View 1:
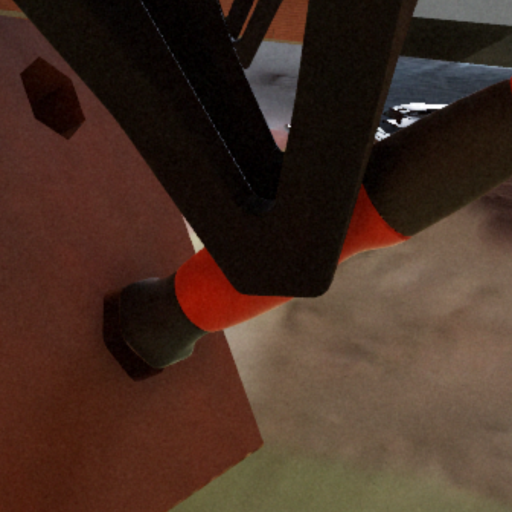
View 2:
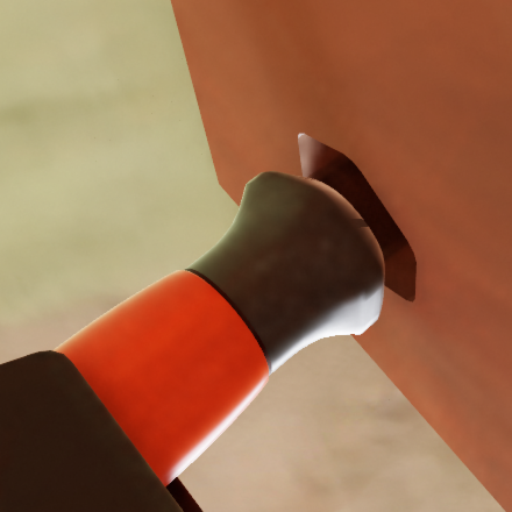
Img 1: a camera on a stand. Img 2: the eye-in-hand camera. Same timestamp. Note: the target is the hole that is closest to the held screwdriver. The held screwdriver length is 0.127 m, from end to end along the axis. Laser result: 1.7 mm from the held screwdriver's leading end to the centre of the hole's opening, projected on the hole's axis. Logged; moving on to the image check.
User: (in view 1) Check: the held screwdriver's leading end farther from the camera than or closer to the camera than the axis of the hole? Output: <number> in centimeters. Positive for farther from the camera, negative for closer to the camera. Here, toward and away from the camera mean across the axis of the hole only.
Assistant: 0.0
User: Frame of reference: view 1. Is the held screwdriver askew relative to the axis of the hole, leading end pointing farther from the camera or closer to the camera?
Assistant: farther
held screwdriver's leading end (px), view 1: [142, 329]
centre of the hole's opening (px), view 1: [134, 332]
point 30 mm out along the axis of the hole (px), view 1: [272, 281]
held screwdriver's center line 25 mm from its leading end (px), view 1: [243, 273]
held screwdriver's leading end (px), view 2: [341, 228]
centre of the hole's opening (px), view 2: [355, 218]
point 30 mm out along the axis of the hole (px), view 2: [85, 406]
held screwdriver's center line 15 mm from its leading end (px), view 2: [220, 327]
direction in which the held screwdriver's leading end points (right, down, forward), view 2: [0.73, -0.58, 0.36]
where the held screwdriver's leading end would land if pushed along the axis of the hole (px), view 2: [355, 218]
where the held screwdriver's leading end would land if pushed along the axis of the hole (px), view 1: [135, 332]
